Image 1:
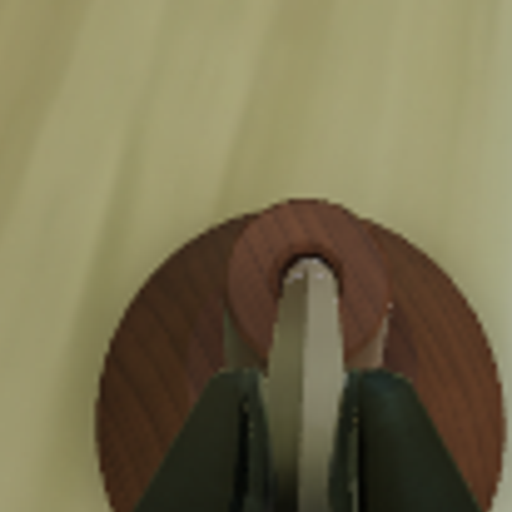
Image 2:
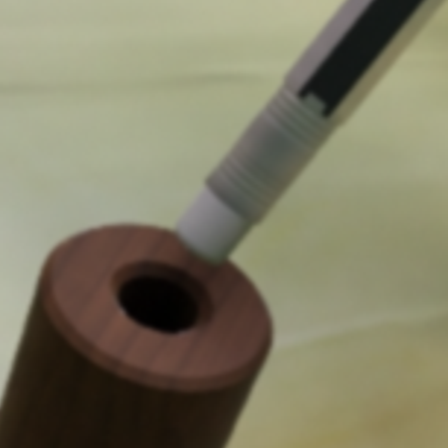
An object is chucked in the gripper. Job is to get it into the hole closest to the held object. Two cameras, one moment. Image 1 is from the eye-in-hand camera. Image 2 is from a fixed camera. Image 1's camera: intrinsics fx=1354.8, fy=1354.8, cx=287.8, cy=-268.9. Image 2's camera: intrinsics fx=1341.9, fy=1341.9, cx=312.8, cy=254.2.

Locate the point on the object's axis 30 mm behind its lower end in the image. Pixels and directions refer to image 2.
(373,26)
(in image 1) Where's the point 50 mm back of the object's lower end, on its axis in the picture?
(308,339)
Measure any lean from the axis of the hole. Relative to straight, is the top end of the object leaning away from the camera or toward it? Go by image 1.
It leans 28 degrees toward the camera.
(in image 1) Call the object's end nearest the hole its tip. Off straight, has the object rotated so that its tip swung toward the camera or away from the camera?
Away from the camera
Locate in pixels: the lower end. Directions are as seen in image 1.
(310,282)
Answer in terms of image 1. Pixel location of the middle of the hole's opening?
(307,278)
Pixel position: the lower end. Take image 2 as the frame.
(194,248)
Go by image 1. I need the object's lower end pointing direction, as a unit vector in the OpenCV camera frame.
[0.02, 0.27, 0.96]
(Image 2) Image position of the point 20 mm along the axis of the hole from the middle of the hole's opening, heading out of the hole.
(218,148)
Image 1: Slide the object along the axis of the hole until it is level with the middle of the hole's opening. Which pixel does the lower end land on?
(309,297)
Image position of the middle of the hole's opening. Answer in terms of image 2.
(161,296)
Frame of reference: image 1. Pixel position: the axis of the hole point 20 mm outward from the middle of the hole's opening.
(309,222)
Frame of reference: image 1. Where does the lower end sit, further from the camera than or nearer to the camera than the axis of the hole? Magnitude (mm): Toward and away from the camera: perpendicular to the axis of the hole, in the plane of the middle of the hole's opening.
nearer, 2.9 mm
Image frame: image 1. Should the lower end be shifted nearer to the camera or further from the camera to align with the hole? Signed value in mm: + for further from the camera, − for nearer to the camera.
+2.9
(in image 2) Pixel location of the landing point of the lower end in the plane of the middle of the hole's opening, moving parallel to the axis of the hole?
(179,287)
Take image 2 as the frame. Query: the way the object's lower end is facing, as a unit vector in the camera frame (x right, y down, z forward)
[-0.63, 0.76, 0.18]
